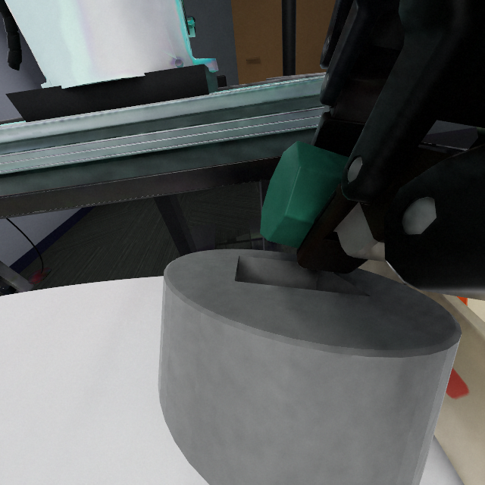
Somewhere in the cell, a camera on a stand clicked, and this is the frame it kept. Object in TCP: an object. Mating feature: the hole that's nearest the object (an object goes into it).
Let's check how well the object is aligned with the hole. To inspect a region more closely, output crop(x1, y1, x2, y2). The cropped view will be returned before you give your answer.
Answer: crop(160, 50, 440, 330)
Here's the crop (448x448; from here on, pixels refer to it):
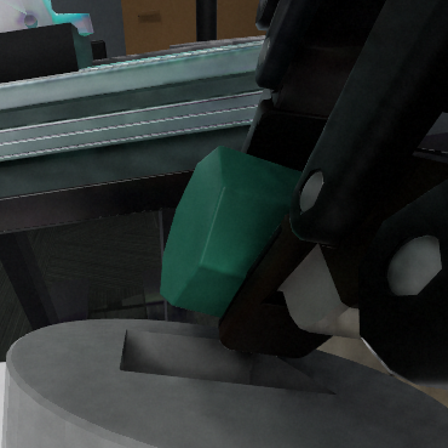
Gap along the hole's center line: 9.0 mm
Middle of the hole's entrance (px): [204, 353]
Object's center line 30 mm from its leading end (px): [271, 205]
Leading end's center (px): [233, 317]
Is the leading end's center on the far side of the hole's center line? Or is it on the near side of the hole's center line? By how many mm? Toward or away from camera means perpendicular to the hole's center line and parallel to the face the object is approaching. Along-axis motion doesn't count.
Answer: Far side, 9.3 mm
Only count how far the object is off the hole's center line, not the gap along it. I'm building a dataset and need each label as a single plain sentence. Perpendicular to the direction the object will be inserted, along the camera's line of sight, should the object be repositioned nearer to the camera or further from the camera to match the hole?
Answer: It should be repositioned nearer to the camera.
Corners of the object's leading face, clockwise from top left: [158, 294], [279, 325], [321, 344], [171, 307]
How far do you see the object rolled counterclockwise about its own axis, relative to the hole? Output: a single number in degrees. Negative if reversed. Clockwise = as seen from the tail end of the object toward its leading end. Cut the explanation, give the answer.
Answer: 7
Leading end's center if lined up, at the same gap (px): [209, 318]
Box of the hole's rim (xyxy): [117, 329, 337, 394]
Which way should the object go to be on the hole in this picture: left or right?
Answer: left
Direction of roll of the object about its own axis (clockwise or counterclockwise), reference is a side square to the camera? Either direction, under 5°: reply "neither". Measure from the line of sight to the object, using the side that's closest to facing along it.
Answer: Counterclockwise
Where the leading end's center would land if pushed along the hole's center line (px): [228, 349]
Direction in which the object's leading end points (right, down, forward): [-0.26, 0.95, 0.18]
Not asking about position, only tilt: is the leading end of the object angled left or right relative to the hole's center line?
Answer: Left
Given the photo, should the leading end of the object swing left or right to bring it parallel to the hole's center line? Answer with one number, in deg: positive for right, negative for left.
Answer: 10
